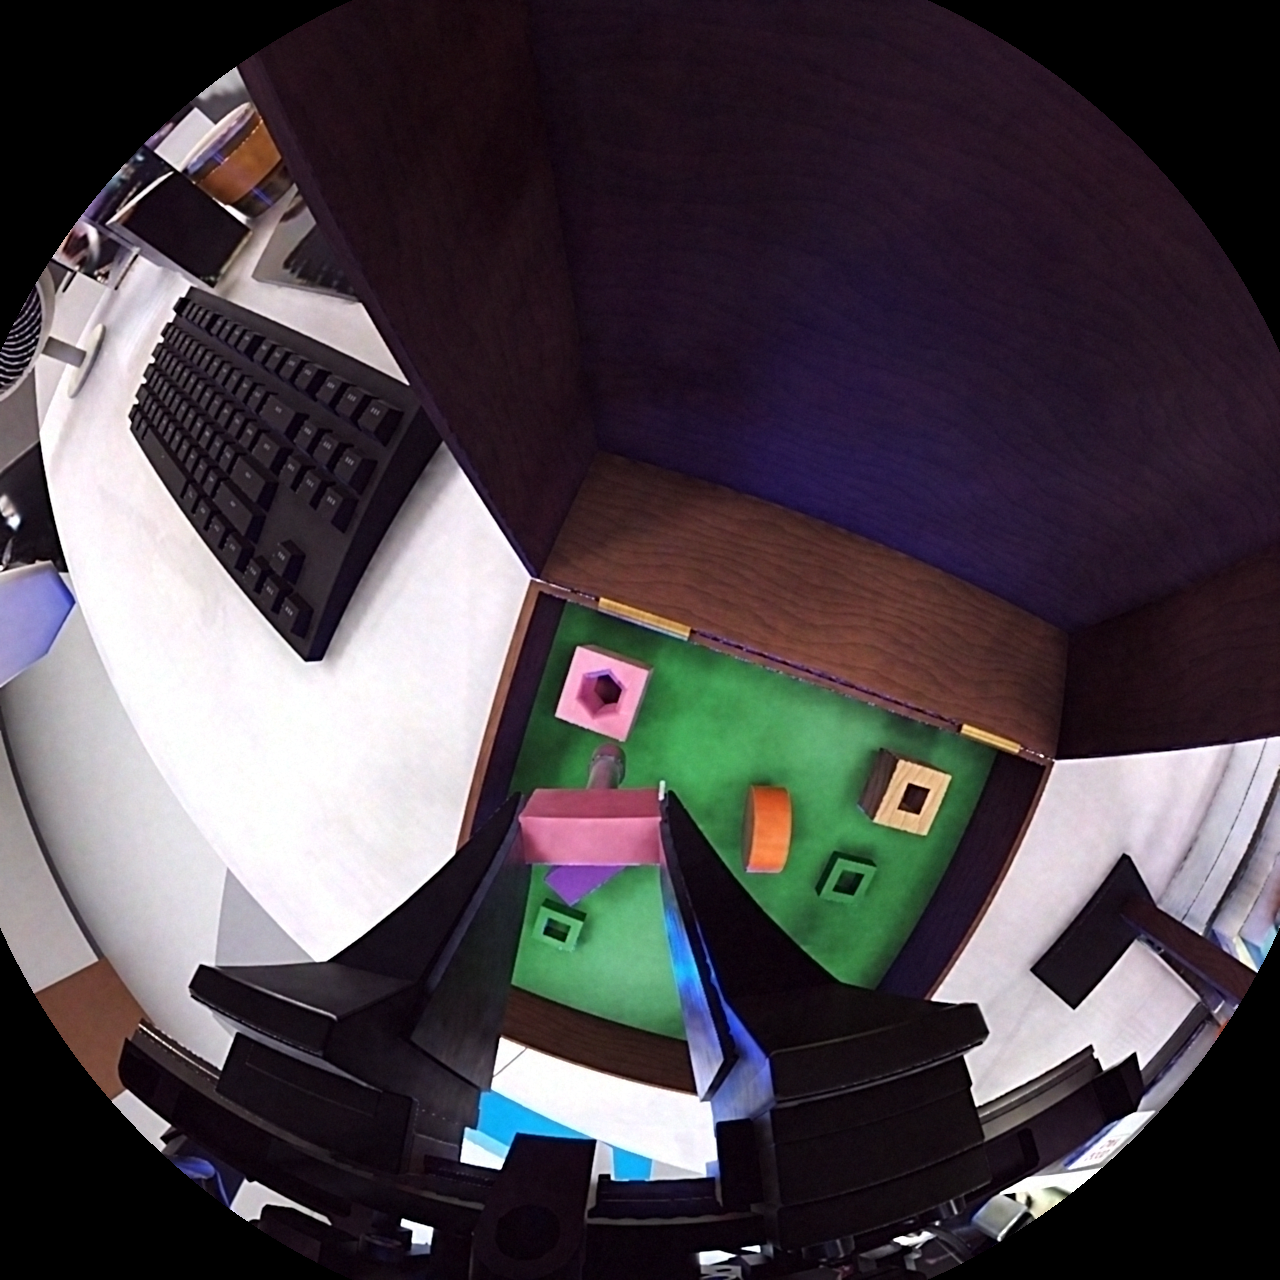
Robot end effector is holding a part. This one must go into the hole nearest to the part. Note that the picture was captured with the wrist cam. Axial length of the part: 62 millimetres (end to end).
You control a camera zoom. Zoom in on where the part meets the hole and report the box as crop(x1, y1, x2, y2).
crop(490, 630, 720, 860)
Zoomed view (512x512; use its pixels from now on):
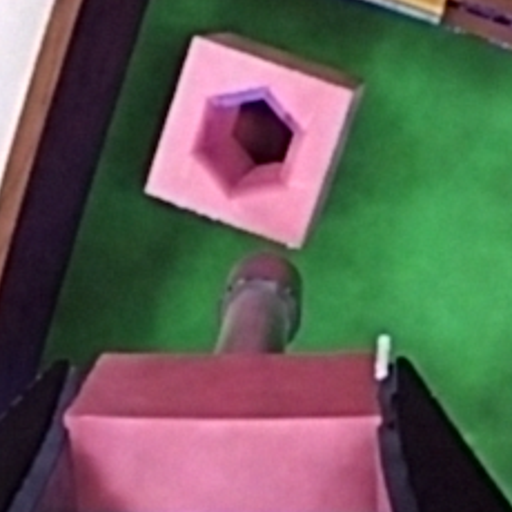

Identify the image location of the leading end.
(265, 287)

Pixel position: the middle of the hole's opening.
(246, 143)

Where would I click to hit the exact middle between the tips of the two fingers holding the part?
(234, 398)

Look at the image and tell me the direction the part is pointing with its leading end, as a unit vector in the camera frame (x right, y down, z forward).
[0.00, -0.05, 1.00]

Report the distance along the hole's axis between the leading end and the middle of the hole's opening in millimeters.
Unclear when looking along the axis: roughly 0 to 17 mm. A side view would help.

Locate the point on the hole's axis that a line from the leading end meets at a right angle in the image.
(237, 150)

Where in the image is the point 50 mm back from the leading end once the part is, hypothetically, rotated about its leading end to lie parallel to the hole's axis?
(184, 407)

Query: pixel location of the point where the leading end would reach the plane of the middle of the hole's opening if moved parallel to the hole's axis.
(273, 275)

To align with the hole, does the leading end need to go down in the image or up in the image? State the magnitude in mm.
up, 20.7 mm

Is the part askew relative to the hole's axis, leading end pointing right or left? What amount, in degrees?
left, 6.0°

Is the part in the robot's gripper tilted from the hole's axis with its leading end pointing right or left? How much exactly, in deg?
left, 6.0°

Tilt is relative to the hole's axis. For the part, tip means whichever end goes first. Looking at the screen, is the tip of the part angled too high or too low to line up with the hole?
Too high

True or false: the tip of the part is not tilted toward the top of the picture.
False

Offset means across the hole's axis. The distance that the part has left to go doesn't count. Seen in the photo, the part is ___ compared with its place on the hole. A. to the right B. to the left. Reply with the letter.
A
